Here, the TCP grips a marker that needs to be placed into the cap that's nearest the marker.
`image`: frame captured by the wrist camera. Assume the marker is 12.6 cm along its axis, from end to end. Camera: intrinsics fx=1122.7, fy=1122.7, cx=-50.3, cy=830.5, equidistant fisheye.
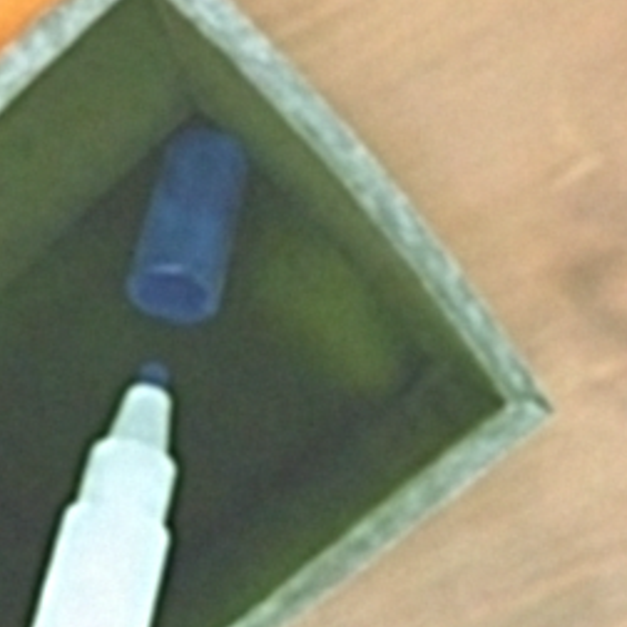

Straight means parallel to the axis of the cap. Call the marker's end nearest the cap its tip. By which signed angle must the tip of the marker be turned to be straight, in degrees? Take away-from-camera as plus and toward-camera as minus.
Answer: -3°
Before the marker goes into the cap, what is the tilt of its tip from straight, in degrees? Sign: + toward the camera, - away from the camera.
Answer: -3°
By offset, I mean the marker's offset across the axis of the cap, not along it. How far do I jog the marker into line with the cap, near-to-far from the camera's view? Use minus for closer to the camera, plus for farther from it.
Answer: +5.3 mm
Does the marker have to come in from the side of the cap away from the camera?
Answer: No
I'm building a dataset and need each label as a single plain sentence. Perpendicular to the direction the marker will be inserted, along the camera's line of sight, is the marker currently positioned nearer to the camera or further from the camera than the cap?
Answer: It is positioned nearer to the camera.
